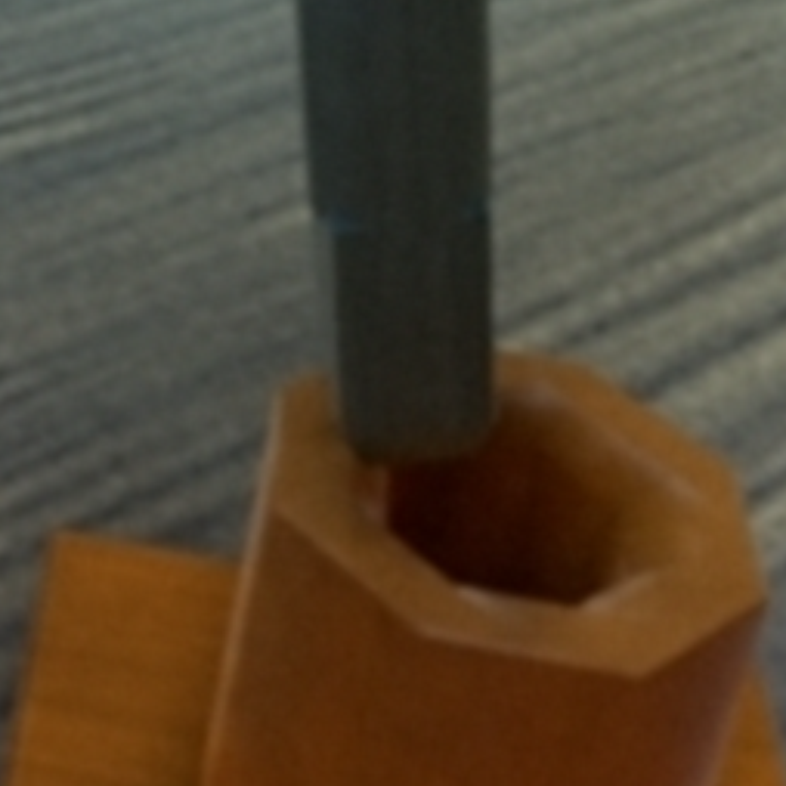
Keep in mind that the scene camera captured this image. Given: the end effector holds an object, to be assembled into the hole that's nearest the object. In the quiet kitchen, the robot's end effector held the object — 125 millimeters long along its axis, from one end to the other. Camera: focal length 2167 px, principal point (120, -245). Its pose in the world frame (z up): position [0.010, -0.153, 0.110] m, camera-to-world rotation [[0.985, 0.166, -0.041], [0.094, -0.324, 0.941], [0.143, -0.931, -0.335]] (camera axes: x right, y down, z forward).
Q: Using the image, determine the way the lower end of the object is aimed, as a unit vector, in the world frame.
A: [0.22, 0.09, -0.97]
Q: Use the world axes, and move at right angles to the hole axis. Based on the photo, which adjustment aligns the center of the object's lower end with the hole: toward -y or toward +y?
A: +y
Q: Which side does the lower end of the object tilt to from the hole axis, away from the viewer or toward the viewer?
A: away
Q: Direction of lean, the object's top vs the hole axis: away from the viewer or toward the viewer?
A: toward
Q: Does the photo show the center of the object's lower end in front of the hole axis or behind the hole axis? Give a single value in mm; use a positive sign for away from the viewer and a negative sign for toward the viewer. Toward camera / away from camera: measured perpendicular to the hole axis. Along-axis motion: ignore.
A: -3
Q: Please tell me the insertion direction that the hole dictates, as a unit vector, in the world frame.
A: [0.00, 0.00, -1.00]
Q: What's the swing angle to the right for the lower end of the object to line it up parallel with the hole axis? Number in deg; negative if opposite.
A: -11
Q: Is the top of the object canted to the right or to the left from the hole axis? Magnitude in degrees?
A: left, 11°
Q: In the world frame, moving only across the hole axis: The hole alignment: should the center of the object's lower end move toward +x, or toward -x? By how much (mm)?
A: +x, 7 mm
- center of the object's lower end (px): (407, 425)
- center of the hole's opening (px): (513, 485)
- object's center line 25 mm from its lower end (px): (390, 20)
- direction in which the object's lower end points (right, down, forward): [0.09, 0.91, 0.40]
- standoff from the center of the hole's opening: 3 mm
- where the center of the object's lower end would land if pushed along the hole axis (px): (395, 478)
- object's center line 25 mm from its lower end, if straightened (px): (502, 6)
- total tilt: 14°
